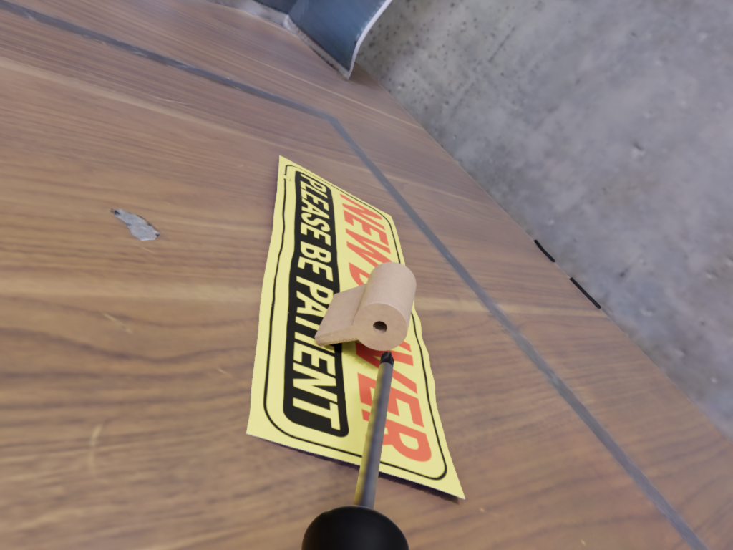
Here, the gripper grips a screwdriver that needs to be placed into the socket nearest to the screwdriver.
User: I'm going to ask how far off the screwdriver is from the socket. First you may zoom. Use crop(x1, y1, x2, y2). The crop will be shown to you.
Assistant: crop(330, 300, 430, 400)
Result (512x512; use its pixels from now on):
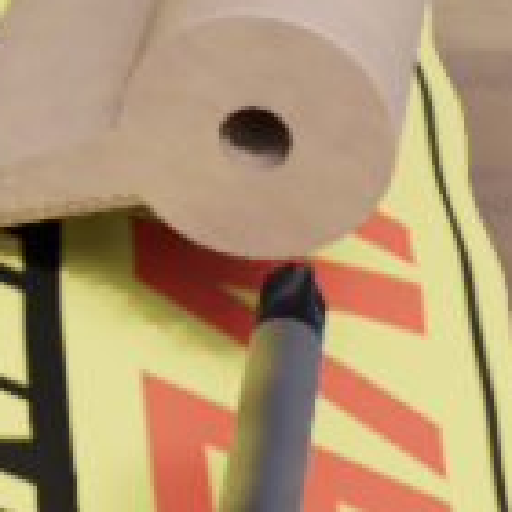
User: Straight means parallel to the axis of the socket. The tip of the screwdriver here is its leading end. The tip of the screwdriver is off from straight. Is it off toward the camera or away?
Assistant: away
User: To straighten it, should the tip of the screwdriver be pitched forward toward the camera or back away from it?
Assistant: The tip should be pitched forward toward the camera.
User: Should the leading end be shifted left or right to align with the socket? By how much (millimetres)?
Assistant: left, 6.6 mm
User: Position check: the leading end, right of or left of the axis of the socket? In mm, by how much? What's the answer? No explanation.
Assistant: right, 6.6 mm
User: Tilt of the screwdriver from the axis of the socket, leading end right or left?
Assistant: left
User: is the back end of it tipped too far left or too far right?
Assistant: right
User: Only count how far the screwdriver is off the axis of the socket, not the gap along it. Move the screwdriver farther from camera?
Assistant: Yes
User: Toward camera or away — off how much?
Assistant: 1.7 mm toward the camera.
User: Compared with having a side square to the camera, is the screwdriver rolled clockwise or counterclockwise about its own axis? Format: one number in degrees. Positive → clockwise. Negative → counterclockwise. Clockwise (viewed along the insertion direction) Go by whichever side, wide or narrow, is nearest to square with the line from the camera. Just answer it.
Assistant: -26
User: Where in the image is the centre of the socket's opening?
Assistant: (255, 139)
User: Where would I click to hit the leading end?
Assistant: (299, 266)
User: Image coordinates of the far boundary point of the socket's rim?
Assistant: (247, 170)
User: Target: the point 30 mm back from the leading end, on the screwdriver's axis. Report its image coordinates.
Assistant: (267, 457)
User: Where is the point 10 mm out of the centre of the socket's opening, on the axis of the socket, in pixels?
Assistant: (239, 196)
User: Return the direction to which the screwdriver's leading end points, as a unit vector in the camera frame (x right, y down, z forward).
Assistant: [0.12, -0.36, 0.93]
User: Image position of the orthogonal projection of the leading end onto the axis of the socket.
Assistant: (220, 262)
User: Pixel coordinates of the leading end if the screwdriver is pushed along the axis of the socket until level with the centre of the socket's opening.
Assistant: (328, 142)
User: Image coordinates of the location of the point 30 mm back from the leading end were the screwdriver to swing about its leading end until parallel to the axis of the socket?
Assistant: (248, 478)
